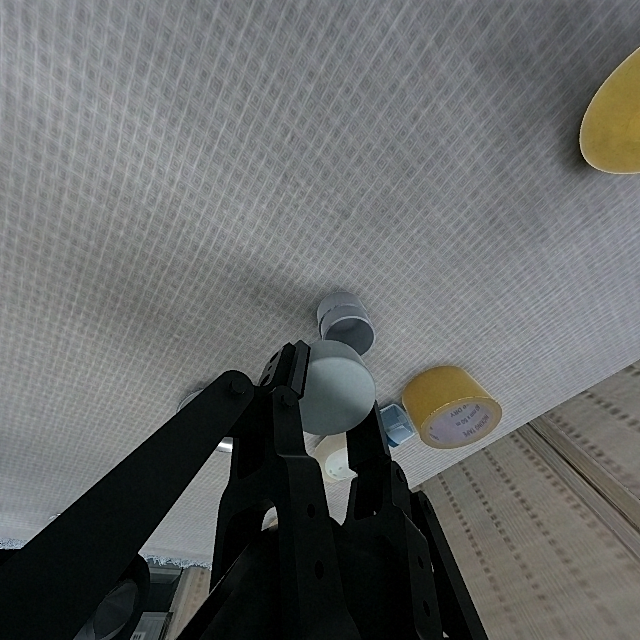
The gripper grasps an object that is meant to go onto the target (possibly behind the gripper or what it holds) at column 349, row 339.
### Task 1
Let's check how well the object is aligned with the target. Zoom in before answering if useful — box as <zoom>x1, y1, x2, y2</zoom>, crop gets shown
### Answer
<zoom>220, 260, 420, 460</zoom>
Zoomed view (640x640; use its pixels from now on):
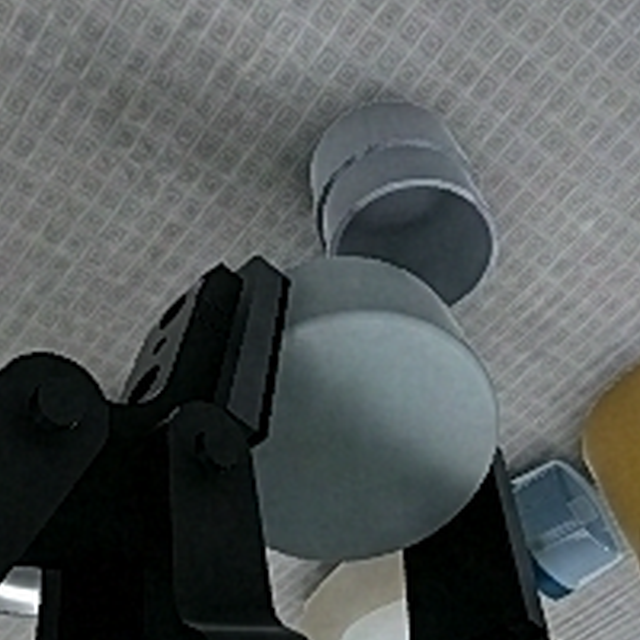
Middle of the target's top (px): (414, 255)
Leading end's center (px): (336, 373)
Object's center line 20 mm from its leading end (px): (353, 439)
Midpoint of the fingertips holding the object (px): (348, 394)
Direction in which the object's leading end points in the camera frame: [-0.12, -0.31, 0.94]
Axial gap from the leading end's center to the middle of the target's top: 41.5 mm
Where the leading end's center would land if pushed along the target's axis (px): (323, 258)
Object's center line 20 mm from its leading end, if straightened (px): (346, 455)
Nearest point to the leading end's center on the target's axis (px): (453, 368)

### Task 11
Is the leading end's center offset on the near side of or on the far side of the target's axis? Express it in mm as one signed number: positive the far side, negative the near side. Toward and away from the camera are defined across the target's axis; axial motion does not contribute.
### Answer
-5.5

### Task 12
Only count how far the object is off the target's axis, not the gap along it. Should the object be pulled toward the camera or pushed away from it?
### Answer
pushed

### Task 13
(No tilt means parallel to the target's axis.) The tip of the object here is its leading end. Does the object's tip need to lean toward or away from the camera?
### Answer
It needs to lean toward the camera.

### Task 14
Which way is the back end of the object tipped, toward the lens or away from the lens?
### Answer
Toward the lens

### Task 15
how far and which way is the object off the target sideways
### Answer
23.2 mm left

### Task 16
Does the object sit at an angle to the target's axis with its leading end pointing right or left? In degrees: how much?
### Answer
Left, 5 degrees

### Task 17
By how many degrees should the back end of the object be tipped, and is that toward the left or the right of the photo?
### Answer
5°, toward the left.
